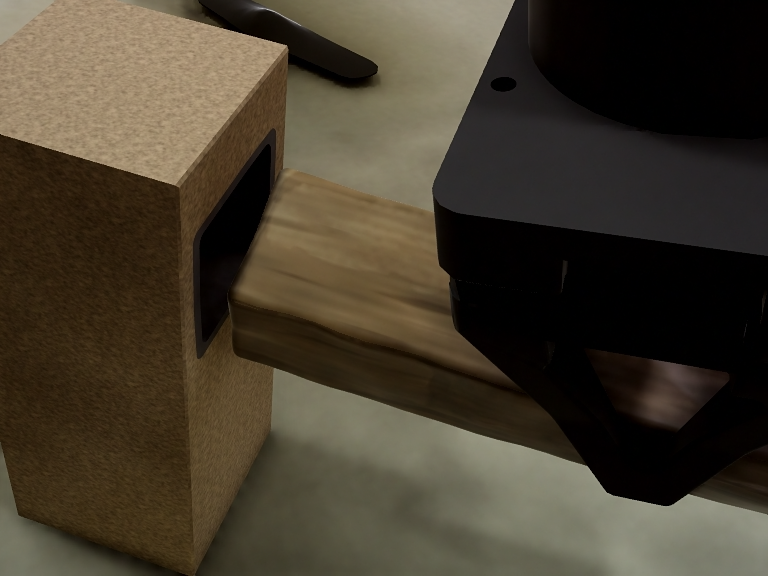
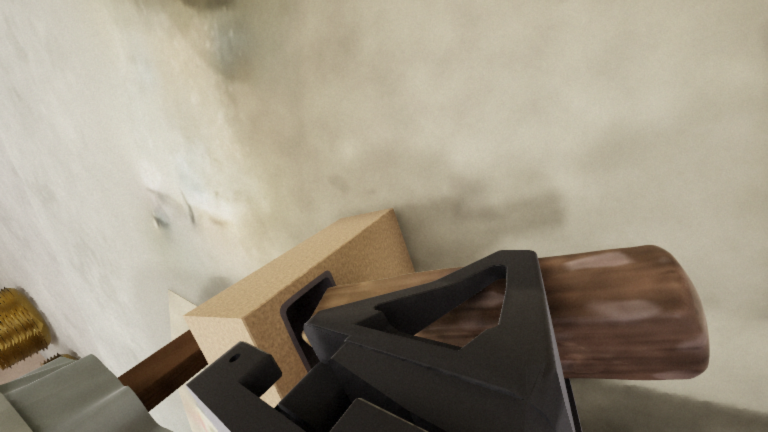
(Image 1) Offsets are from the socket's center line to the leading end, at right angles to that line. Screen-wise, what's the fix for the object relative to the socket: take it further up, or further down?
Take it further up on the screen.

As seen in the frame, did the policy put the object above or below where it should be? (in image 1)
Below

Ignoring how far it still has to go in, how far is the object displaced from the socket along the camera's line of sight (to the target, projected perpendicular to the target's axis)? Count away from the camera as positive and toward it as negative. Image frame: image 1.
-3 mm

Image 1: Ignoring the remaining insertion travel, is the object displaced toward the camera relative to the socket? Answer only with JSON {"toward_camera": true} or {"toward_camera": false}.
{"toward_camera": true}

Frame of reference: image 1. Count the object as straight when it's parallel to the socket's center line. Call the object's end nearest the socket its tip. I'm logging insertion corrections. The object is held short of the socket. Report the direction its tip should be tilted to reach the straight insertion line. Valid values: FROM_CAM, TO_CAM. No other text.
FROM_CAM
